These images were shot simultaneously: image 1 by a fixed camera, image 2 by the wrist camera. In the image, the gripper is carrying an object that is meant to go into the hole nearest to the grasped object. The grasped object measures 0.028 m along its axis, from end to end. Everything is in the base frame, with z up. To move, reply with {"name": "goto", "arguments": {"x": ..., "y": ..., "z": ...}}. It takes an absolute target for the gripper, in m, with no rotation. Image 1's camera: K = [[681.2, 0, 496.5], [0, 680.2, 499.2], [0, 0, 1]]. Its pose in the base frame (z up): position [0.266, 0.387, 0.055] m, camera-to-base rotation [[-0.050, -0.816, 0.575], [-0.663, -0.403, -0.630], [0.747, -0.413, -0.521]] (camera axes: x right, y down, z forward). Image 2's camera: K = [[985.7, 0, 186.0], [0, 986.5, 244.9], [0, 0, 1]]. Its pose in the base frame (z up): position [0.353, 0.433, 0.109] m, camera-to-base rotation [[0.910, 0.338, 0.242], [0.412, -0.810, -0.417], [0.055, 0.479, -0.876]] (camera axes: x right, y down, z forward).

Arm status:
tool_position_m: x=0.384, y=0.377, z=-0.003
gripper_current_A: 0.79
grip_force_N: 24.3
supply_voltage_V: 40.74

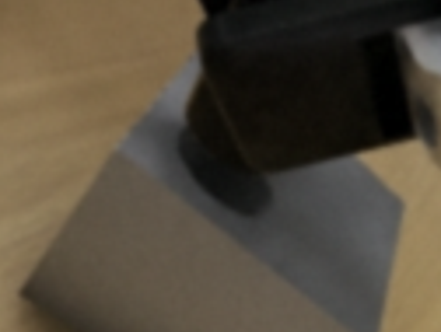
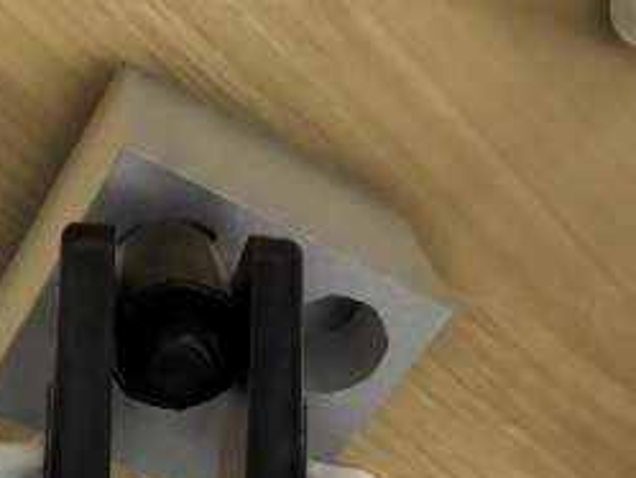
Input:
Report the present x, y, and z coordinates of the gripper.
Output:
x=0.384, y=0.377, z=-0.003
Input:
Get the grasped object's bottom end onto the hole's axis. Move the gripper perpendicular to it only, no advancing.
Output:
{"name": "goto", "arguments": {"x": 0.386, "y": 0.374, "z": -0.003}}
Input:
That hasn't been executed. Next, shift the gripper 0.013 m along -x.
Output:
{"name": "goto", "arguments": {"x": 0.371, "y": 0.377, "z": -0.003}}
